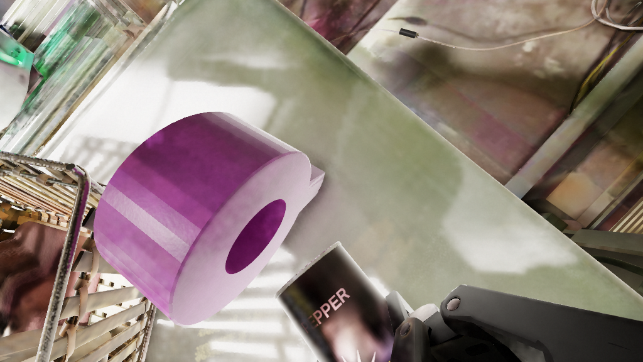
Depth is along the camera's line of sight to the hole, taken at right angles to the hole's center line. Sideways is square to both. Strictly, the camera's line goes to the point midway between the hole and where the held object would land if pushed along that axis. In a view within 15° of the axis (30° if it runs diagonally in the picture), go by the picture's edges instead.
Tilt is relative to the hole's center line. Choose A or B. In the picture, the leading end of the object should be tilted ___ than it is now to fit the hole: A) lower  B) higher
A
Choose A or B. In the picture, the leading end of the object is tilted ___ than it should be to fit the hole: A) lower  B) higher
B
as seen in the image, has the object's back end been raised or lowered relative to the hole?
it's been lowered.
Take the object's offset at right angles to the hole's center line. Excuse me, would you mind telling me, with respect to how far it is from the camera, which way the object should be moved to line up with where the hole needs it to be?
Nearer the camera
